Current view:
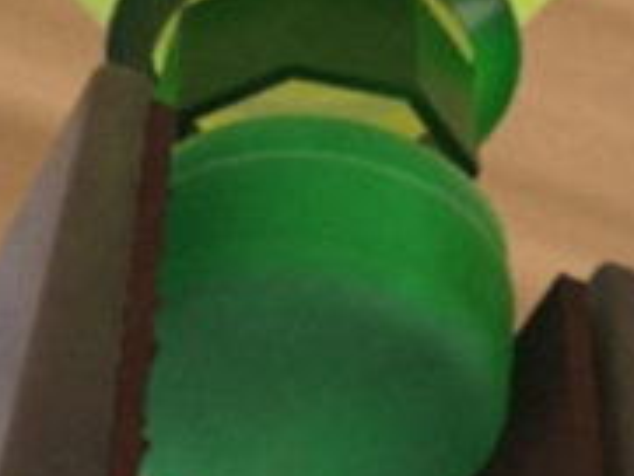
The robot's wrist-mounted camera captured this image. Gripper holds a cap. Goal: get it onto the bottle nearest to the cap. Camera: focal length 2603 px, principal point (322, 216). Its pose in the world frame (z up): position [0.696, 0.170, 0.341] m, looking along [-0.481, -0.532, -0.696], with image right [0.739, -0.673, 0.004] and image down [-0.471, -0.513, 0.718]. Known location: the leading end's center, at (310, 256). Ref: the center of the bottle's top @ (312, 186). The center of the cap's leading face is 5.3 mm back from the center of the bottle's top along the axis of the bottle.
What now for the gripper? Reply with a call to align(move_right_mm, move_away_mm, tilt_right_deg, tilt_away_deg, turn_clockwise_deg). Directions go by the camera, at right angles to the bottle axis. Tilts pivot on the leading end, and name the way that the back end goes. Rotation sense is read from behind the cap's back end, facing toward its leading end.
align(0.1, -1.9, 4, -1, 0)
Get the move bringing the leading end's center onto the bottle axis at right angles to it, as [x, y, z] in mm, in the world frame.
[1.4, 1.3, 0.0]
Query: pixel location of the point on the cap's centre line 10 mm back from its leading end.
(300, 360)
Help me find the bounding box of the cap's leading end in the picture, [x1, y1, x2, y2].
[112, 113, 510, 383]
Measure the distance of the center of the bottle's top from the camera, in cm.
19.3 cm
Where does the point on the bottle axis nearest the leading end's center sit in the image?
(312, 238)
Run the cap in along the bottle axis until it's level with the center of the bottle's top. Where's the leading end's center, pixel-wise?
(310, 204)
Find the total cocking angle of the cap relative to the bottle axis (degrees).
4°
